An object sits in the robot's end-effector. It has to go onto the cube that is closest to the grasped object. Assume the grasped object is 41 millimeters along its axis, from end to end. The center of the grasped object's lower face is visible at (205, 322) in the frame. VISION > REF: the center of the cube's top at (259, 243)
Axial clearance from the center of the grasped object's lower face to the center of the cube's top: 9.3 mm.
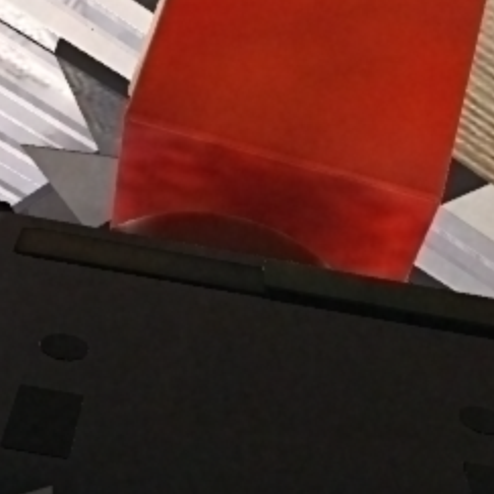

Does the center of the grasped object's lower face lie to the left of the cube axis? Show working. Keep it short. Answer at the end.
Leading end at (205, 322), cube at (259, 243)
Gap along the axis ≈ 9.3 mm
Pushed straight on, it lands at (230, 239)
Its miss has a component of 29.3 px left
Scale that way ≈ 10.47 px/mm
Offset = 29.3 / 10.47 = 2.8 mm
Answer: Yes
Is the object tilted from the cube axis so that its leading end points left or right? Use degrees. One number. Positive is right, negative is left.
-6
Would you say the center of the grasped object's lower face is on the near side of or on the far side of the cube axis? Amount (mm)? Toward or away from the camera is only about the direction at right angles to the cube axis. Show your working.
Leading end at (205, 322), cube at (259, 243)
Gap along the axis ≈ 9.3 mm
Pushed straight on, it lands at (230, 239)
Its miss has a component of 3.4 px to the far side
Scale that way ≈ 5.16 px/mm
Offset = 3.4 / 5.16 = 0.7 mm
Answer: 0.7 mm to the far side
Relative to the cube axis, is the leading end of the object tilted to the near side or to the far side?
Far side
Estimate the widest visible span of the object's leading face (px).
317
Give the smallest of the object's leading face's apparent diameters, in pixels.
220
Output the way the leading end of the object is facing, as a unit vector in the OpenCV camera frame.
[0.12, -0.70, 0.70]
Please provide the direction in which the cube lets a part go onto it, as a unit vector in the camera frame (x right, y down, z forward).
[0.26, -0.86, 0.45]
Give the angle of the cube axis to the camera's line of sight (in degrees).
60
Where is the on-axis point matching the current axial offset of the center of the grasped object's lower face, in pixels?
(235, 327)
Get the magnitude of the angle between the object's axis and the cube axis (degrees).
19
